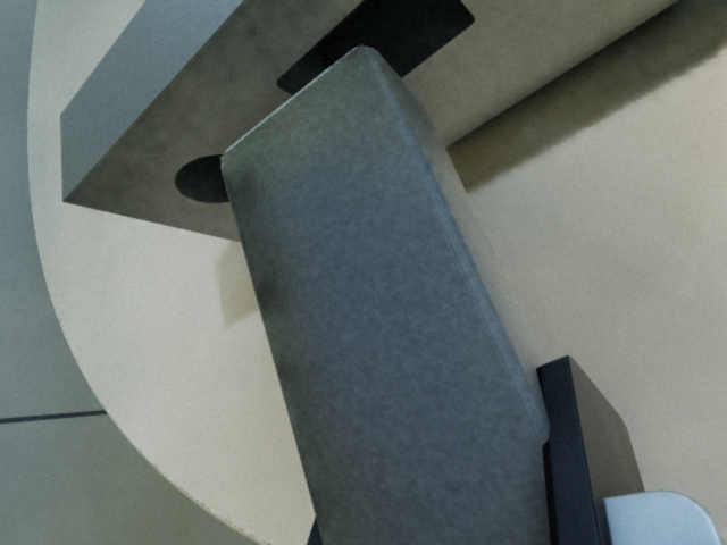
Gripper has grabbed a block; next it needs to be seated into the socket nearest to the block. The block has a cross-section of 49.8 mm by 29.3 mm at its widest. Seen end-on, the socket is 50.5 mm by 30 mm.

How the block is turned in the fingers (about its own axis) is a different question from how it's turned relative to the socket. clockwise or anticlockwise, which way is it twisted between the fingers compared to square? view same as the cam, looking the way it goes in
clockwise
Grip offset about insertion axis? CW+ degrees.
+8°
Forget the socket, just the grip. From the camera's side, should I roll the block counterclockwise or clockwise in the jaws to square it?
counterclockwise
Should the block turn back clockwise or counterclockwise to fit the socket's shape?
counterclockwise
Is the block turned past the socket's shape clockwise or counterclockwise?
clockwise
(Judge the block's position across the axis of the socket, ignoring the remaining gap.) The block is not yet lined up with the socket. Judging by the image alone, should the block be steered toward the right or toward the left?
Toward the right
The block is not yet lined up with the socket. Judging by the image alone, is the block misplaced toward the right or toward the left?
Toward the left
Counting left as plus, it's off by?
19 mm
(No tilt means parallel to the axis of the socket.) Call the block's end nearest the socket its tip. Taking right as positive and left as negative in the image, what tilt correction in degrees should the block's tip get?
5°
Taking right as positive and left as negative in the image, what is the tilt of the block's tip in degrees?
-5°
